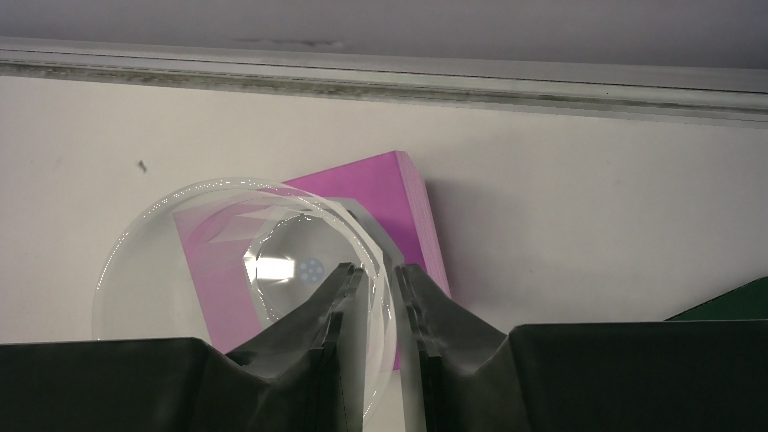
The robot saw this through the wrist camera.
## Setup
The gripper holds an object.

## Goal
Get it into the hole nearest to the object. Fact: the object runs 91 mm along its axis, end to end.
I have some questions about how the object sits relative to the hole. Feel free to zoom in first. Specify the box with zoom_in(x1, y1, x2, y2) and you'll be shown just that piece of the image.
zoom_in(130, 70, 480, 420)
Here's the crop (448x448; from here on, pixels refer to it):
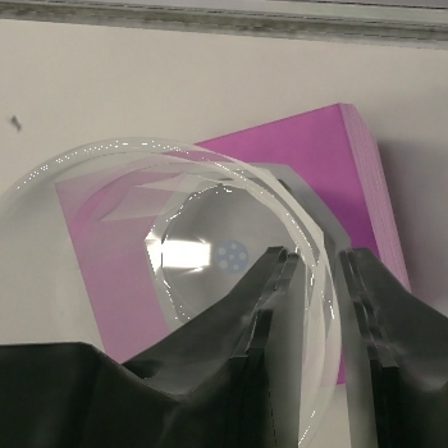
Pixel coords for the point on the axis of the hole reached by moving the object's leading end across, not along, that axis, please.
(221, 284)
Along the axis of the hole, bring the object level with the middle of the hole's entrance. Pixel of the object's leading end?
(255, 239)
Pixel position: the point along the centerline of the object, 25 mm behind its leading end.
(215, 271)
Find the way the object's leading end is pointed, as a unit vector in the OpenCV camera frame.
[0.07, -0.08, 0.99]
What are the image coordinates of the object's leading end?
(232, 256)
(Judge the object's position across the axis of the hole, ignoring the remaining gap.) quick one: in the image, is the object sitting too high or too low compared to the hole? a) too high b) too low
a
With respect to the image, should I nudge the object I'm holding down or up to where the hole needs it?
down
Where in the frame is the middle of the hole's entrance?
(245, 265)
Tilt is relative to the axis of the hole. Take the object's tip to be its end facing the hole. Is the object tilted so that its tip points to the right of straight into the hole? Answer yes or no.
no
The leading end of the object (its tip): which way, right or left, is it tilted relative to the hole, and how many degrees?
Left, 6°
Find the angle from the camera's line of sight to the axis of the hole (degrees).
22
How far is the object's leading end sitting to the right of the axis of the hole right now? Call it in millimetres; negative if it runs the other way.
4.3
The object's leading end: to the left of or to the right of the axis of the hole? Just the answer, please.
right
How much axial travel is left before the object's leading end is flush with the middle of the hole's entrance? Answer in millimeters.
29.8 mm
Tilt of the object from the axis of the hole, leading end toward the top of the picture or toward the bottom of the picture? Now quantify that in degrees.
2° down
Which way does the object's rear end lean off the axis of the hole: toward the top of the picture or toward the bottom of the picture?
up
